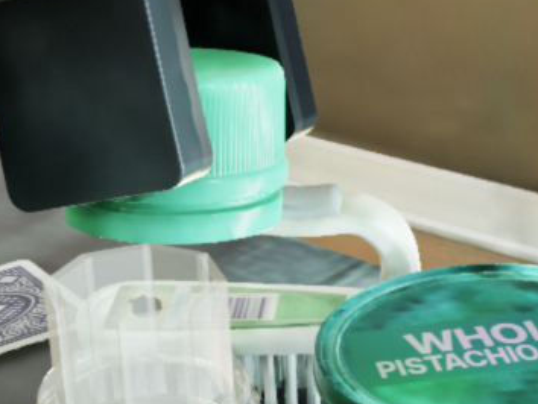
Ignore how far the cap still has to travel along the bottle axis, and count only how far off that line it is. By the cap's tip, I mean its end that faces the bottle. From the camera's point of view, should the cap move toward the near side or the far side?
Toward the near side.
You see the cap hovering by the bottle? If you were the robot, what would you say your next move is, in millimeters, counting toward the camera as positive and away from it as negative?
+5.7 mm
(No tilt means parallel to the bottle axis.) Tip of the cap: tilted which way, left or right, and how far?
4° to the left
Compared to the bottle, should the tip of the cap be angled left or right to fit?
Right.
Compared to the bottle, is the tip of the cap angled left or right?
Left.
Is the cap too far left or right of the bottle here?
right
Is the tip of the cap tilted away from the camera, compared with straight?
No
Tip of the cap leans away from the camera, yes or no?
No
